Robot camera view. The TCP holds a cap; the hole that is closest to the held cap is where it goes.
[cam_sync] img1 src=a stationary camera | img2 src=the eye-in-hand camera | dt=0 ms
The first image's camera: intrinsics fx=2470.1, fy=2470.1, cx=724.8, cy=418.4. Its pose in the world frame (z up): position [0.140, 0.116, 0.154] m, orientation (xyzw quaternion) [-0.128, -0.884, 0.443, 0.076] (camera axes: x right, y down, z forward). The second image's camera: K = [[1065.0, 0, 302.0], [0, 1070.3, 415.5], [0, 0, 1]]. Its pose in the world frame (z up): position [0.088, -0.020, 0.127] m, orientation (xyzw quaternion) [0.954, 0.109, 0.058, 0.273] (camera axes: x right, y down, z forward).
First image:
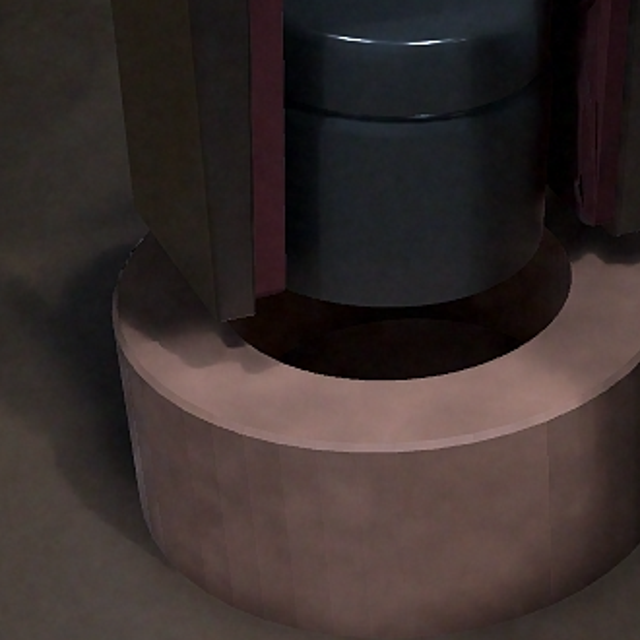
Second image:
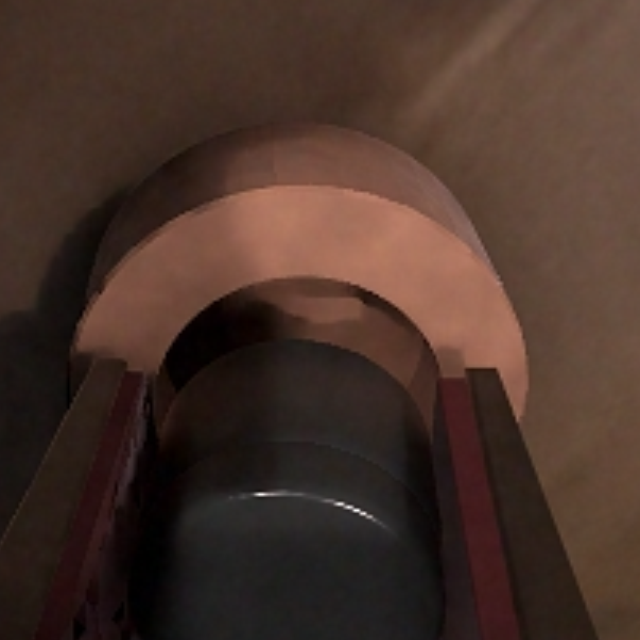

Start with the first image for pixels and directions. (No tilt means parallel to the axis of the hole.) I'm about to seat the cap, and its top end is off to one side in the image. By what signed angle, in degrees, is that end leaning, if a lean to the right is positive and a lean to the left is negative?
5°
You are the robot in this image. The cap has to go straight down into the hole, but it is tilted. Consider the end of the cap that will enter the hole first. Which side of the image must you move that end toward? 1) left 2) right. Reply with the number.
2
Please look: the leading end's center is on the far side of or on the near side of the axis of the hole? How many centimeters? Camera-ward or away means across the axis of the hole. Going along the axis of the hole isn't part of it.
far side, 0.4 cm
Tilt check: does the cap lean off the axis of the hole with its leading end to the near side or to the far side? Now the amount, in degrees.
near side, 1°
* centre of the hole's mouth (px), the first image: (396,278)
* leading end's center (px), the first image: (381,218)
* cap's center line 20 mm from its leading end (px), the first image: (385,32)
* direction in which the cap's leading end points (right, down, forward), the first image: [-0.10, 0.81, 0.57]
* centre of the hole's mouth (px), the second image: (299,409)
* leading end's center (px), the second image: (295,460)
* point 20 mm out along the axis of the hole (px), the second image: (308,515)
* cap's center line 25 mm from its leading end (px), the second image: (286,606)
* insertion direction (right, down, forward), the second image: [-0.05, -0.53, 0.84]
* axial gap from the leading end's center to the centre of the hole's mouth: 0.4 cm
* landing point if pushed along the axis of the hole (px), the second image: (293,440)
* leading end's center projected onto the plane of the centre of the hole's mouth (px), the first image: (384,255)
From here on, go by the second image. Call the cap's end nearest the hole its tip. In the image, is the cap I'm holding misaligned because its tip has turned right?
Yes
